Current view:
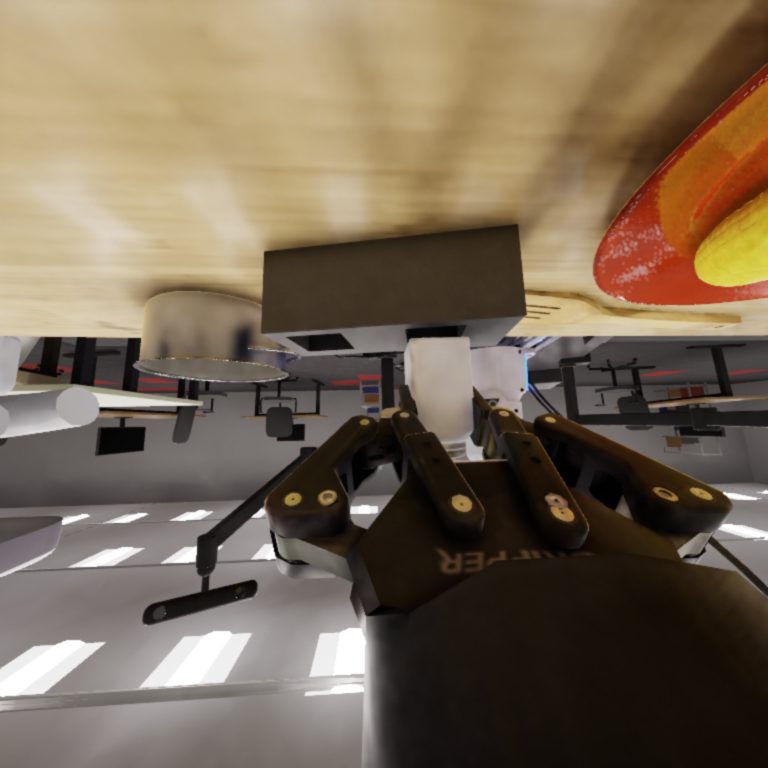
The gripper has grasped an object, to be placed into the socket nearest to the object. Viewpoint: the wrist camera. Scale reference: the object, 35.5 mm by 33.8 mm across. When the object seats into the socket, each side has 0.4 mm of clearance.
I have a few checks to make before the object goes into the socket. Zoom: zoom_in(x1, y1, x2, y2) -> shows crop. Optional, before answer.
zoom_in(340, 220, 540, 420)
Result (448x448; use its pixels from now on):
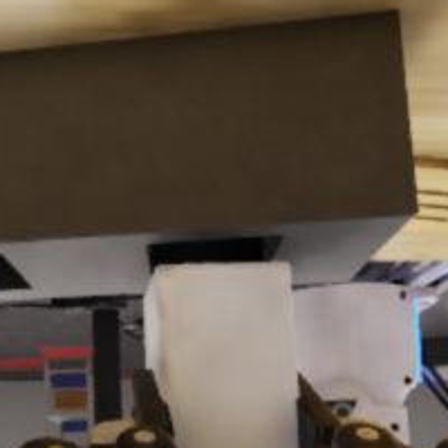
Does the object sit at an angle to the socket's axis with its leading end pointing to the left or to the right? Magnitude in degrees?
0°
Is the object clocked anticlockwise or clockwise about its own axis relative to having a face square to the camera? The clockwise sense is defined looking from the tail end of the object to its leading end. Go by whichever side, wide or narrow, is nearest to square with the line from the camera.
clockwise
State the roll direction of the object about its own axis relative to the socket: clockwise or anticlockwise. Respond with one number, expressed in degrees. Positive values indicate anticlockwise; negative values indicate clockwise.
-8
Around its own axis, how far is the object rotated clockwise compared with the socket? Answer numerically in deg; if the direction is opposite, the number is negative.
8
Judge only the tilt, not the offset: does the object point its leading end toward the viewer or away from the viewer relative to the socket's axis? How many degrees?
1° toward
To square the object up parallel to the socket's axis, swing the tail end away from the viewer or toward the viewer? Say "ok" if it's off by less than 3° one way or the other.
ok
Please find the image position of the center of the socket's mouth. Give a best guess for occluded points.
(210, 261)
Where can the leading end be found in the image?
(209, 280)
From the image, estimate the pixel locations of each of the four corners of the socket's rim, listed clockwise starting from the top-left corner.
(145, 243), (284, 234), (264, 275), (151, 281)
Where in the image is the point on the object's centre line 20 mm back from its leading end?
(213, 352)
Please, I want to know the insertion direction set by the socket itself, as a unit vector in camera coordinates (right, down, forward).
[-0.02, -0.99, 0.13]
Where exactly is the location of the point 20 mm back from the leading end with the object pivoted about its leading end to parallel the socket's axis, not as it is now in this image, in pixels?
(212, 351)
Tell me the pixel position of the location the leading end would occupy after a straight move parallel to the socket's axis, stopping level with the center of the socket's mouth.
(208, 259)
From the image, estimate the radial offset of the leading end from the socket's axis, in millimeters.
1.8
